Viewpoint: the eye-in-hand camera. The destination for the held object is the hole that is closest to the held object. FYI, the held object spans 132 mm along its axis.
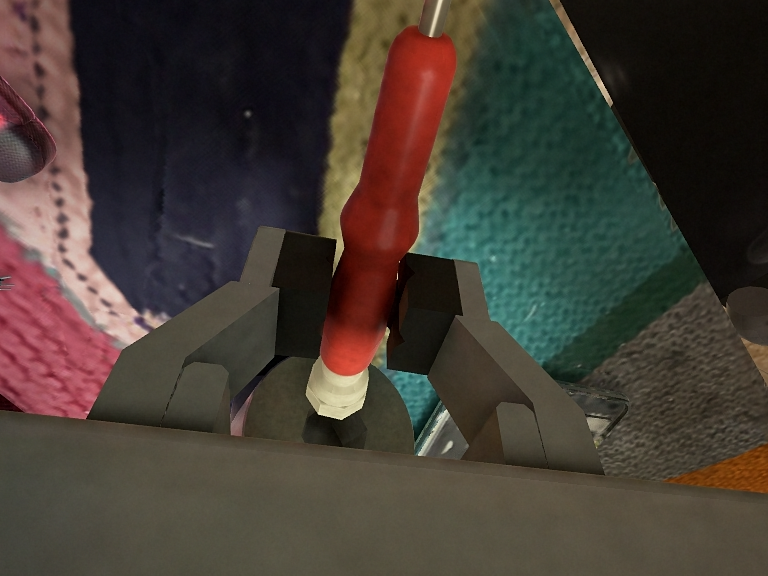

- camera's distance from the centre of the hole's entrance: 13.4 cm
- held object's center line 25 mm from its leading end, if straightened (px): (375, 357)
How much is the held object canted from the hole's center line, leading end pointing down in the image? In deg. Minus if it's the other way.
9
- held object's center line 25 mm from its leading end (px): (349, 339)
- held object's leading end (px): (335, 392)
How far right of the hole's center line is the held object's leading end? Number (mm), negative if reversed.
-3.4
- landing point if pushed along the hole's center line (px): (325, 401)
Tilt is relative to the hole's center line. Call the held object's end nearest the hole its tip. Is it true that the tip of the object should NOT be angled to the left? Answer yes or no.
no
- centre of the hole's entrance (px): (335, 432)
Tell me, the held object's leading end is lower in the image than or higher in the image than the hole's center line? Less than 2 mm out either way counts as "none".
higher
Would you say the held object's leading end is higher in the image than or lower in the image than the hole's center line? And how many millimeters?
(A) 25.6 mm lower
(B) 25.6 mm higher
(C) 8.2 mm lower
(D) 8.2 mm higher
D
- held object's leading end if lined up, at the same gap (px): (346, 425)
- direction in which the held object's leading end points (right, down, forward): [-0.20, 0.64, 0.74]
